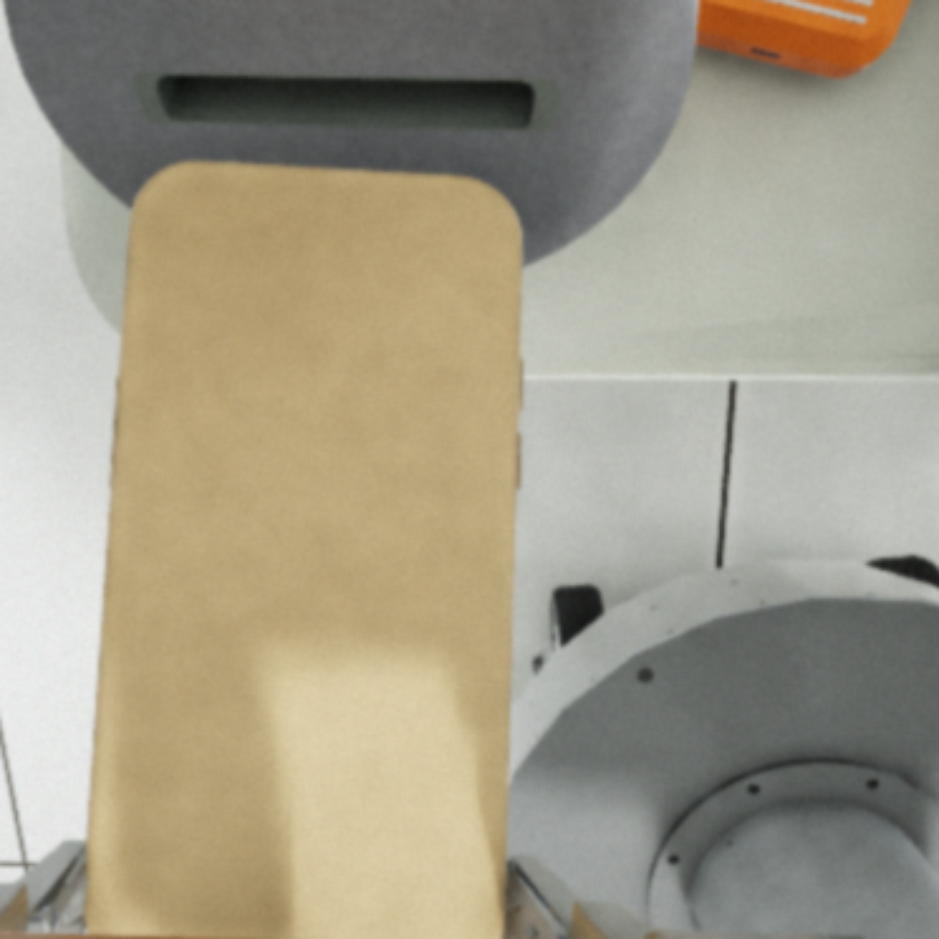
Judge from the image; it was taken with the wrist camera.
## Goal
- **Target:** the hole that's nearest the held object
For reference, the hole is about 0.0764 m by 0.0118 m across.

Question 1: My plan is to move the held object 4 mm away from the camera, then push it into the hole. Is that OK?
Not yet. Tilt the held object's tail end 4.6° left and 2.1° toward the camera, pivoting on its leading end. Turn it 8.1° counterclockwise, as seen from its tail end. Then make that move, and push it straight in.
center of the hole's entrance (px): [341, 102]
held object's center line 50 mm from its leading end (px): [317, 427]
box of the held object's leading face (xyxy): [171, 153, 485, 204]
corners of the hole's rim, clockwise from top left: [152, 75], [537, 81], [530, 129], [167, 120]
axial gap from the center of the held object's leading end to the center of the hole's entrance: 21 mm
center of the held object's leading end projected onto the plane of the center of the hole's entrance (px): [342, 84]
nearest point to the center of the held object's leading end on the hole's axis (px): [329, 195]
